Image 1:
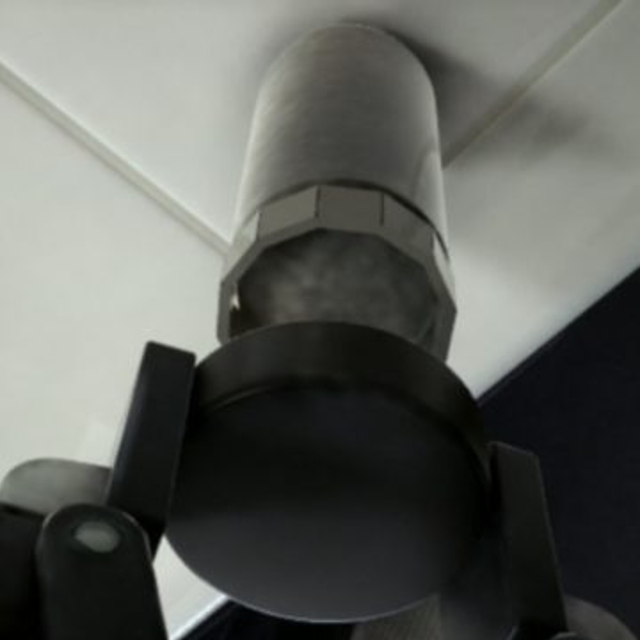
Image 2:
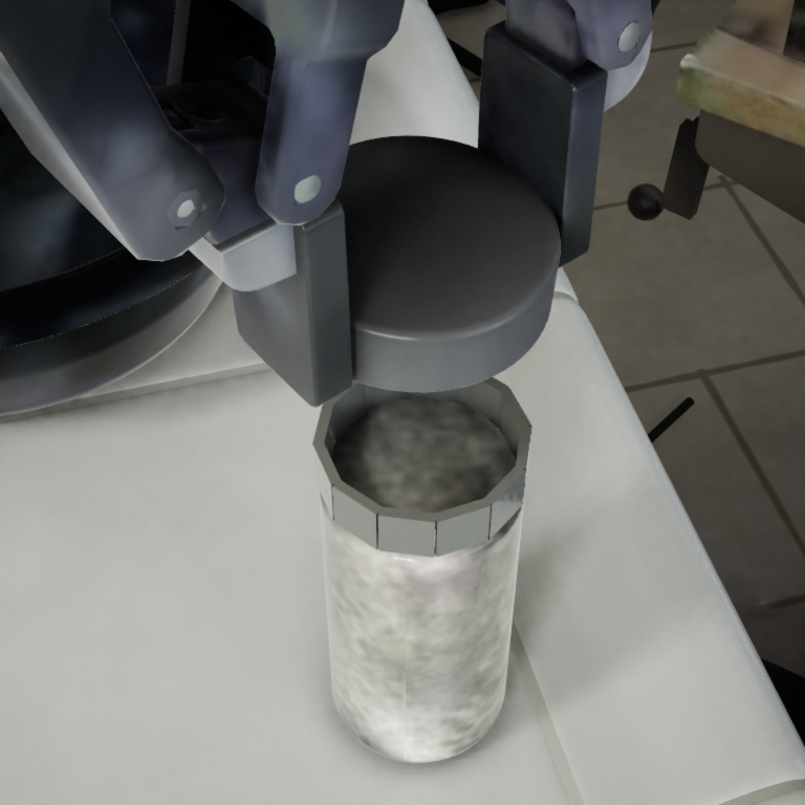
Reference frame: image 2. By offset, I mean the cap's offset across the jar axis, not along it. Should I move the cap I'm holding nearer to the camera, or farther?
I should move it nearer.
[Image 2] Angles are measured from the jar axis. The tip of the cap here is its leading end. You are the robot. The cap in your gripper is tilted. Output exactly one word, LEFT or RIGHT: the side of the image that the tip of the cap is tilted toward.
LEFT
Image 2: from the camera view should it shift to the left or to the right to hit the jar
to the right
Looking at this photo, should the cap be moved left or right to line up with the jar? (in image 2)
It should be moved right.
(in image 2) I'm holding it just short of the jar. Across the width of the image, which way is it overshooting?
To the left.
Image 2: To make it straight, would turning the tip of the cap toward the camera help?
Yes
